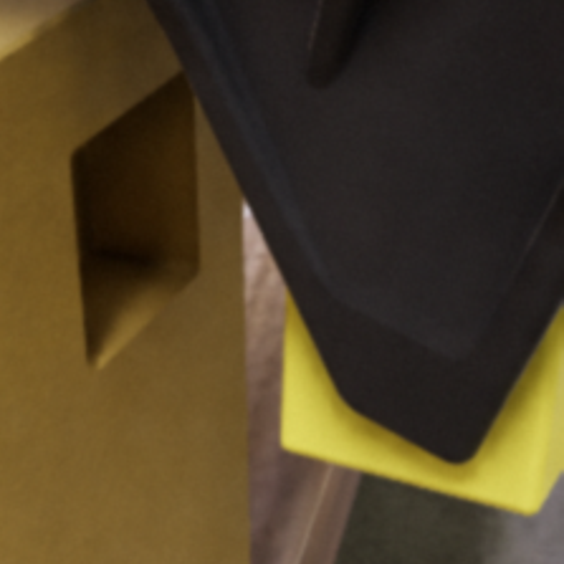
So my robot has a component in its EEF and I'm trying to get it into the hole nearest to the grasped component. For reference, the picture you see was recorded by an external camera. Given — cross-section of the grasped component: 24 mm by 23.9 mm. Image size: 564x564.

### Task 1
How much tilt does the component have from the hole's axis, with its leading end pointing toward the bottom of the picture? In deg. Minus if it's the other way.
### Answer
-1
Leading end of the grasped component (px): [331, 291]
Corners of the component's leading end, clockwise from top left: [284, 224], [383, 135], [369, 345], [276, 452]

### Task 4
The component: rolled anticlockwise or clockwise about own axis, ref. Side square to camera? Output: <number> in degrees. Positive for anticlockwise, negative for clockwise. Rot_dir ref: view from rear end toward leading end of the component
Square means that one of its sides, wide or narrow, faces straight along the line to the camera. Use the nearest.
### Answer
+28

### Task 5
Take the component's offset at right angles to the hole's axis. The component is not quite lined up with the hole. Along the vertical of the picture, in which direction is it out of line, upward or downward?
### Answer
Downward

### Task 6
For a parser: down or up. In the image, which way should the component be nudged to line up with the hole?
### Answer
up
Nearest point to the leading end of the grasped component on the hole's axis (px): [342, 254]
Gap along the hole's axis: 22.3 mm
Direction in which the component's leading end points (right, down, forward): [-0.80, -0.22, 0.56]
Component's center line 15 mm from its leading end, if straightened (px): [487, 321]
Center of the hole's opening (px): [141, 219]
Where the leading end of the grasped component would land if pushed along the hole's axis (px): [130, 252]
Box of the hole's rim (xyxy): [69, 61, 200, 380]
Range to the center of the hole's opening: 15.7 cm
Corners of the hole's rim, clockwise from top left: [69, 154], [192, 61], [200, 272], [88, 380]
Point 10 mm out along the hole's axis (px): [227, 234]

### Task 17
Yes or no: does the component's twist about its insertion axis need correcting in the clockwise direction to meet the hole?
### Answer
No

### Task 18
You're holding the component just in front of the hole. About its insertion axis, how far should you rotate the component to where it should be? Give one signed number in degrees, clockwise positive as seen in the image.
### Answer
-3°
